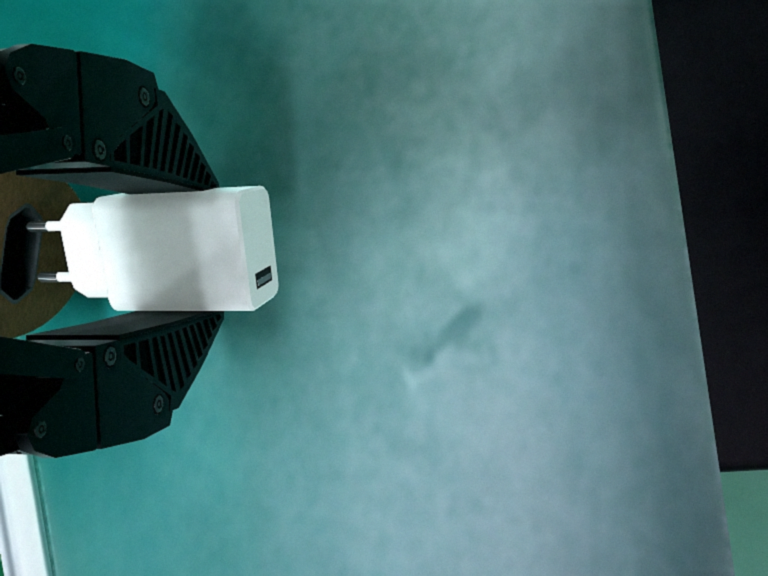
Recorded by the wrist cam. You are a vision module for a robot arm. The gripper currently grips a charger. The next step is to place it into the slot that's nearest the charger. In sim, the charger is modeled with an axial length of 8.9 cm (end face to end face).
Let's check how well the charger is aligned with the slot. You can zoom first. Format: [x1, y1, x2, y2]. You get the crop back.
[0, 60, 410, 470]
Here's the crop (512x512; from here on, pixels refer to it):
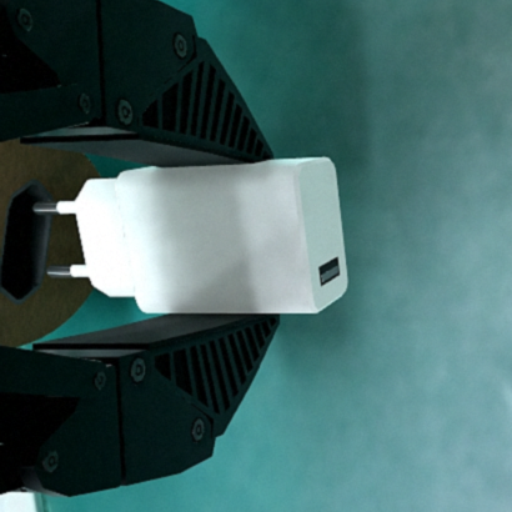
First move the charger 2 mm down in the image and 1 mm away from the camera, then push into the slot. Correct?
Not yet. Swing the charger's back end 15 deg down in the image, pivoting on its leading end. Then make that move, and guide it straight in.
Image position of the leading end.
x=41, y=240
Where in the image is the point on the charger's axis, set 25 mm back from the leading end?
x=116, y=238
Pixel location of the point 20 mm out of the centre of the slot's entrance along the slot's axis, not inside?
x=80, y=258
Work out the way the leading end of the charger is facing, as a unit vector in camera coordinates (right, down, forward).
[-0.98, 0.01, 0.22]
